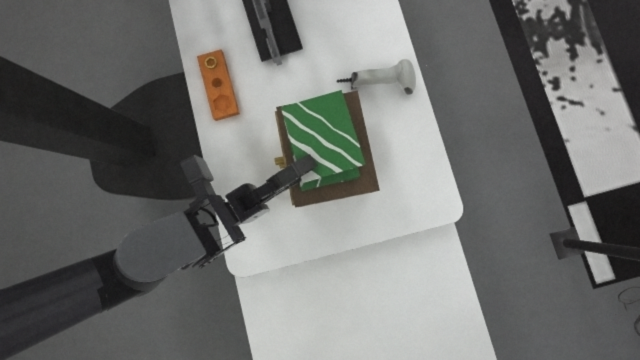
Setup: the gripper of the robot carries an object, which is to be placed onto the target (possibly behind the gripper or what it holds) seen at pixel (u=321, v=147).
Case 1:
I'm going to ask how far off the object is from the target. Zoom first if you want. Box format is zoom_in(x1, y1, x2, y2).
zoom_in(240, 50, 420, 230)
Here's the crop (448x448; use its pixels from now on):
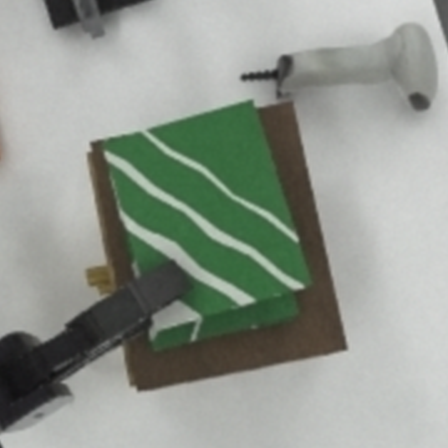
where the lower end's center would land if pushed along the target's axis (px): (205, 225)
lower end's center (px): (205, 214)
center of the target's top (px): (203, 242)
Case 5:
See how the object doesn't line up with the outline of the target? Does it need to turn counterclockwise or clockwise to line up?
clockwise
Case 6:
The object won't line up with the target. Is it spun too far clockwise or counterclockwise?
It's spun 2° too far counterclockwise.
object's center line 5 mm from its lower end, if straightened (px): (205, 212)
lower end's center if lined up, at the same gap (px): (202, 232)
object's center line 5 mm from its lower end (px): (205, 212)
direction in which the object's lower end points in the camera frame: [0.01, 0.12, 0.99]
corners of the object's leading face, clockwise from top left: (102, 145), (252, 102), (310, 285), (156, 331)
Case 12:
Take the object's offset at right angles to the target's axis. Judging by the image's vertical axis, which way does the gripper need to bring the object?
Down
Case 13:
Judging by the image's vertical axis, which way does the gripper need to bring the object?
Down
